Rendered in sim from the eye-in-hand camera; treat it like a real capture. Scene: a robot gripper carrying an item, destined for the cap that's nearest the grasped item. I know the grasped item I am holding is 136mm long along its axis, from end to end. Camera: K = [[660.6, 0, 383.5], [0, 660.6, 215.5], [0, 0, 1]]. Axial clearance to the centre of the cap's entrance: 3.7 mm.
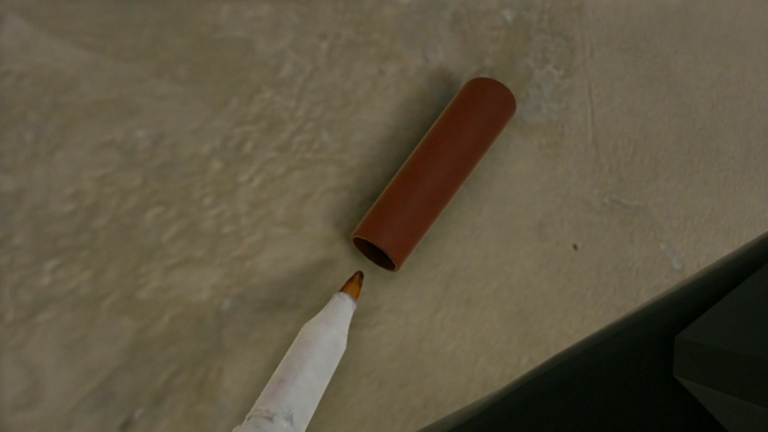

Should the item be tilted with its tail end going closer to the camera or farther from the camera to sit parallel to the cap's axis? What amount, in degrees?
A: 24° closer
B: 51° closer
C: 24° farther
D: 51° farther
C
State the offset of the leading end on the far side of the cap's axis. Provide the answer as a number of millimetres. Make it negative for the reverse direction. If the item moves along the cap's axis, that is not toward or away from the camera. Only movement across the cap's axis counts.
1.8
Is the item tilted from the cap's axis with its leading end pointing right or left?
left
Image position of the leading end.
(361, 272)
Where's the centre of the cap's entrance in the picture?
(374, 253)
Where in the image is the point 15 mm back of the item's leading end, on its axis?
(326, 333)
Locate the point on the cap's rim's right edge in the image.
(394, 269)
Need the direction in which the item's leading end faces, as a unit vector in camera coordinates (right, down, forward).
[0.36, -0.62, 0.70]
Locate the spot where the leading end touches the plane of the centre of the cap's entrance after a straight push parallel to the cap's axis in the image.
(372, 256)
